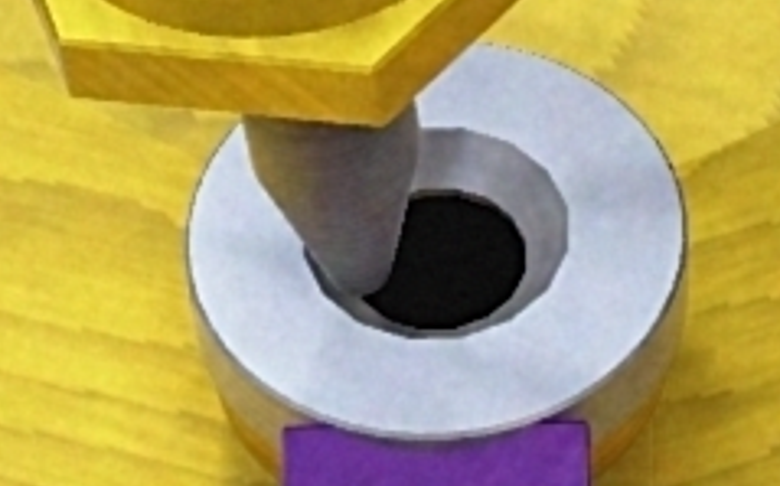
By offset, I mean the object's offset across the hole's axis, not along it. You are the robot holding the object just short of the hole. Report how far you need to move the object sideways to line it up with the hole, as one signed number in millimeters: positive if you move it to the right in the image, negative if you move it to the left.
+4.6 mm
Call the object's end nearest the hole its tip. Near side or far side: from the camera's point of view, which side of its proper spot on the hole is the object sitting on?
Near side
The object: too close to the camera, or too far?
Too close
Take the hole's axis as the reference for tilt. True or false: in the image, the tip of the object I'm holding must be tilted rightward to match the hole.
False
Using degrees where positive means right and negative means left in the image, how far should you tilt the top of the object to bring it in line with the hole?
4°
